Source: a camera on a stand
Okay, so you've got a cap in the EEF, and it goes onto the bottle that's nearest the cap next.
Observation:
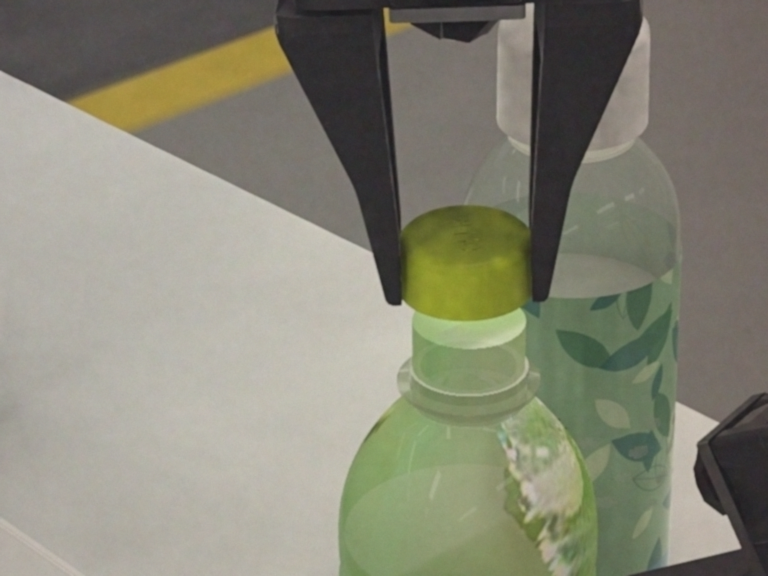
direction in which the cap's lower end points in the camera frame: [0.03, 0.87, 0.49]

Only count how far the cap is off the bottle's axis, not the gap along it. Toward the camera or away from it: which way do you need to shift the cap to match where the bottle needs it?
Toward

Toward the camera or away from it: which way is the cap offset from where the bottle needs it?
Away
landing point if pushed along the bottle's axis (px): [466, 315]

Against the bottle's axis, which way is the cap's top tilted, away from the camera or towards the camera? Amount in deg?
0°

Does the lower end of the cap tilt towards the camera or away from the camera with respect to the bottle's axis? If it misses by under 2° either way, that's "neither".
neither
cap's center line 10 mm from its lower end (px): [465, 248]
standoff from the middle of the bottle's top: 7 mm
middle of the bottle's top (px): [468, 319]
